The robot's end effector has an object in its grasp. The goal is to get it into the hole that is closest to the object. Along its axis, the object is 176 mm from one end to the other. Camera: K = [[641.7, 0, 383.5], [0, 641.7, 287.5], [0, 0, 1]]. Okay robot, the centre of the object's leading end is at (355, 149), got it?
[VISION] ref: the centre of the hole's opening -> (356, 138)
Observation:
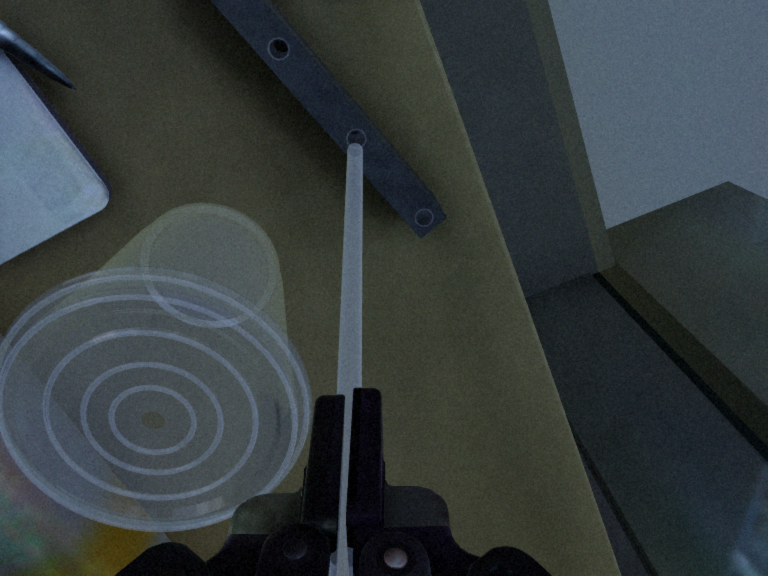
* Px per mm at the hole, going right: 2.6
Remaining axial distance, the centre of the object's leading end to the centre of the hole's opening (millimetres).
Unclear when looking along the axis: roughly 0 to 16 mm. A look from the side would settle it.
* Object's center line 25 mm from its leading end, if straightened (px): (358, 166)
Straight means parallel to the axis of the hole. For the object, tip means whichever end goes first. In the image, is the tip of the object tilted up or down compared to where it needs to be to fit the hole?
up
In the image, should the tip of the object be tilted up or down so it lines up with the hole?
down
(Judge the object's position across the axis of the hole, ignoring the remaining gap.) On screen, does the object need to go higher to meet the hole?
Yes
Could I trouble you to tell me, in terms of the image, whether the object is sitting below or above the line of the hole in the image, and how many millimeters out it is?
Below, 3.7 mm
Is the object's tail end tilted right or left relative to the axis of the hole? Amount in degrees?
4° left
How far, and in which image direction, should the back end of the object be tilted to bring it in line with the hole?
4° to the right
